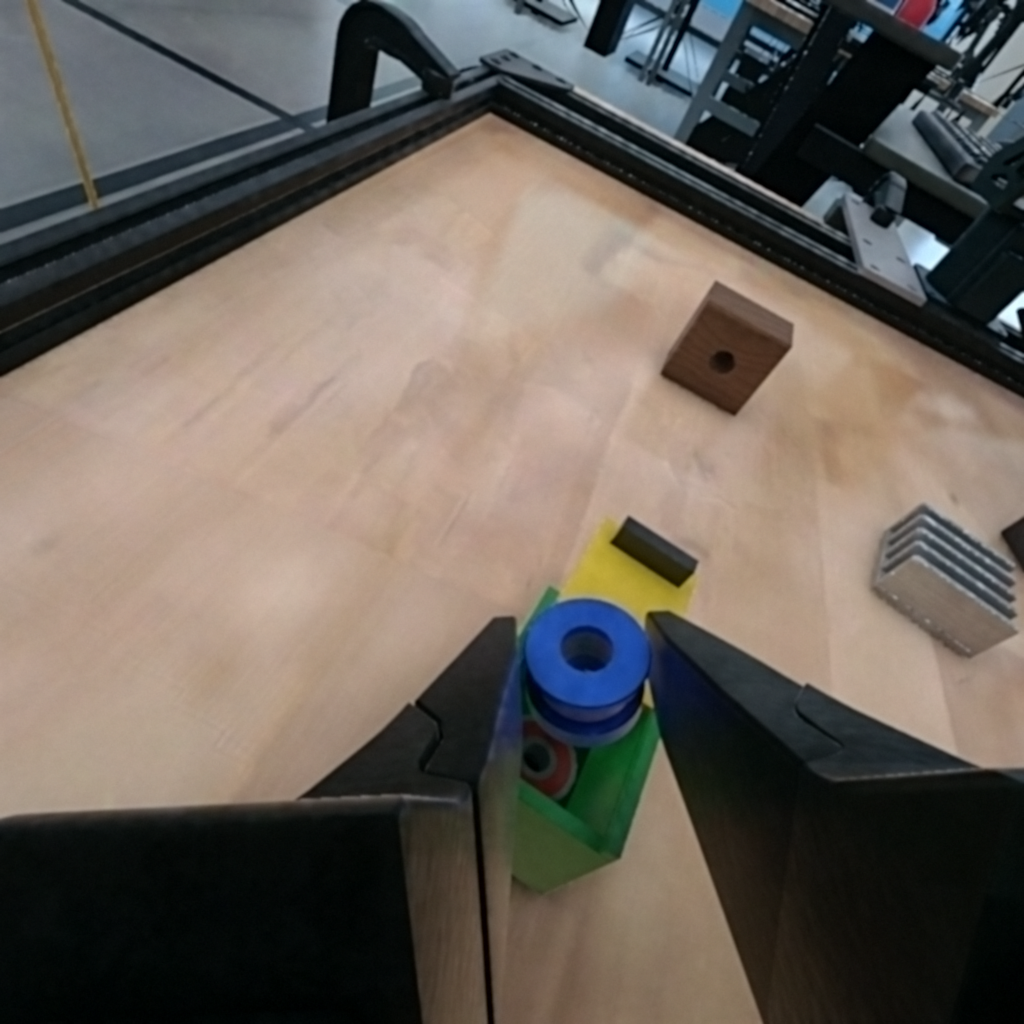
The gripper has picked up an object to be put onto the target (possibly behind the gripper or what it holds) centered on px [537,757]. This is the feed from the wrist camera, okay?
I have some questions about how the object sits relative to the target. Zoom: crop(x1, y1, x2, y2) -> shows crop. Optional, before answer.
crop(350, 560, 700, 910)
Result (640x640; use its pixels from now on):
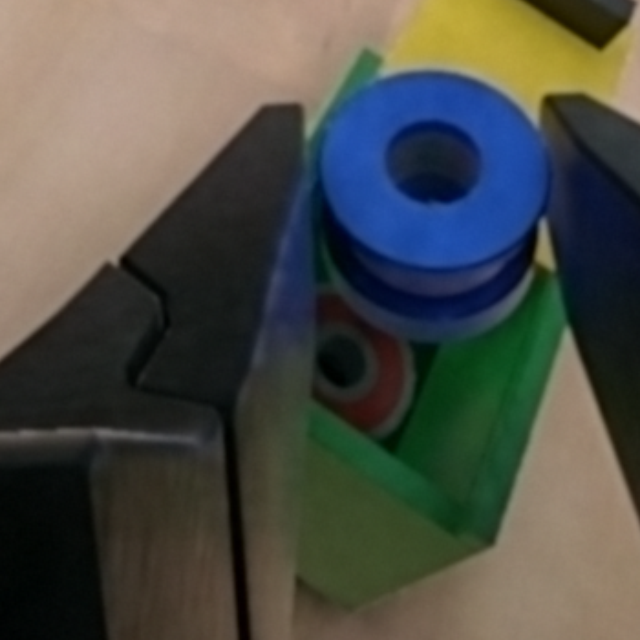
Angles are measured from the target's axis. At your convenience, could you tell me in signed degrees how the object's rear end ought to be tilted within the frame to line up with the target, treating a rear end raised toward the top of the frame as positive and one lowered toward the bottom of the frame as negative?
-3.0°
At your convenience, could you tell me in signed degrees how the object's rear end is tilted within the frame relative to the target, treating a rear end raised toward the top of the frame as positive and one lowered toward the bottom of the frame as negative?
+3.0°
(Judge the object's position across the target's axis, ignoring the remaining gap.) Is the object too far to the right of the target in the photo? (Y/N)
N
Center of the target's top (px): [342, 360]
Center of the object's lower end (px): [428, 240]
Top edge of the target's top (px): [340, 281]
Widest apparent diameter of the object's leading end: 214 px
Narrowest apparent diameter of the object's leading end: 192 px
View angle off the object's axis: 27.8°
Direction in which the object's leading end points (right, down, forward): [0.05, 0.69, 0.72]
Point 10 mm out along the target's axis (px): [375, 330]
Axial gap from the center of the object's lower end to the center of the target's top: 32.2 mm
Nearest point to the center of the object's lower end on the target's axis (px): [466, 248]
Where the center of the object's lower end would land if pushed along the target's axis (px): [309, 354]
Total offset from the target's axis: 4.1 mm
